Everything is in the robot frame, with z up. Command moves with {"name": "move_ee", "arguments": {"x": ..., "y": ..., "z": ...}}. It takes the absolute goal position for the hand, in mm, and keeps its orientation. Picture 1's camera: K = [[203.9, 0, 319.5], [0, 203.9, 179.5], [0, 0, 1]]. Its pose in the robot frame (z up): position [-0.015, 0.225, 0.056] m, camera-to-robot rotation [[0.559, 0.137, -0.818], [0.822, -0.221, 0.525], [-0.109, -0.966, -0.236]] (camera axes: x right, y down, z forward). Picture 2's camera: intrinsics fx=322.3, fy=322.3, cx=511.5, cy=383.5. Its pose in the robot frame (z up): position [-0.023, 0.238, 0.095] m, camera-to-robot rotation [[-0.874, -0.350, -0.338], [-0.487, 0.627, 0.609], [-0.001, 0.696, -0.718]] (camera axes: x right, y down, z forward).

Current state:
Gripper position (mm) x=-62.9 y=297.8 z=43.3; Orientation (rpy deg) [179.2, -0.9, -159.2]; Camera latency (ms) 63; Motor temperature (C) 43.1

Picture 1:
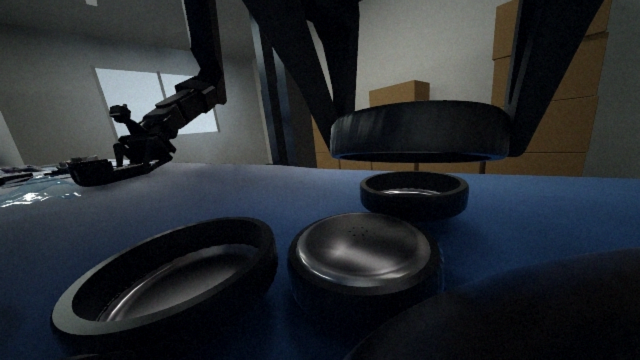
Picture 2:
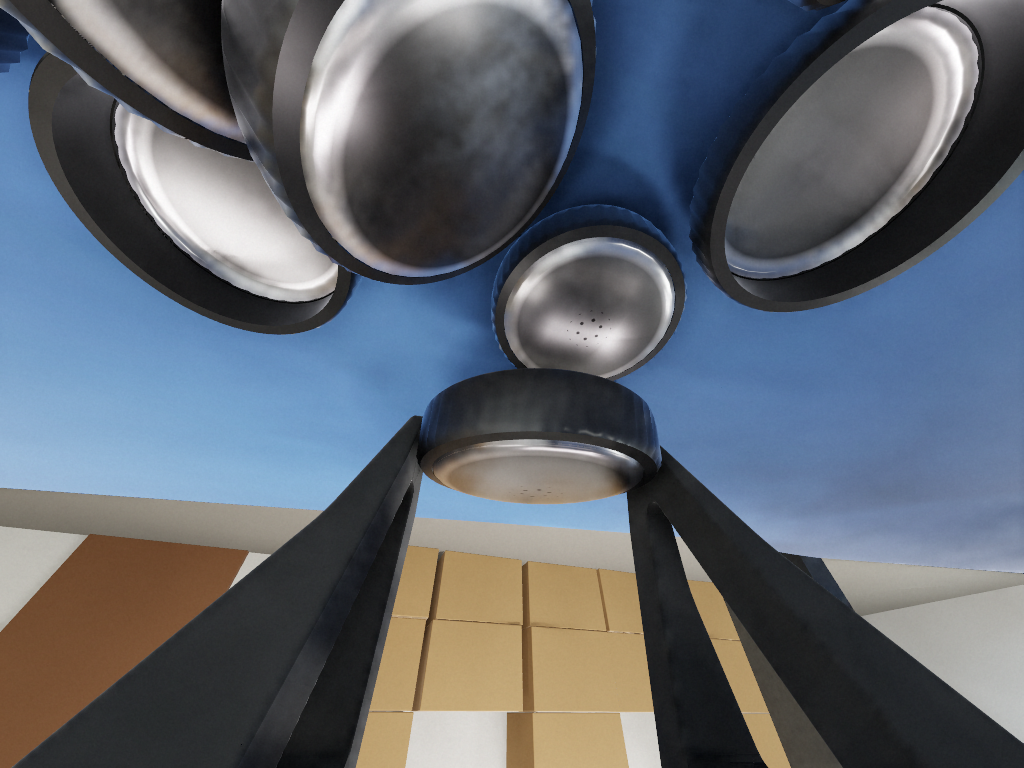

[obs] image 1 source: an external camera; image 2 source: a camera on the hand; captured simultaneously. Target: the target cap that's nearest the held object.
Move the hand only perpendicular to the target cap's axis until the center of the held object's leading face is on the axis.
{"name": "move_ee", "arguments": {"x": -70.1, "y": 277.8, "z": 43.3}}
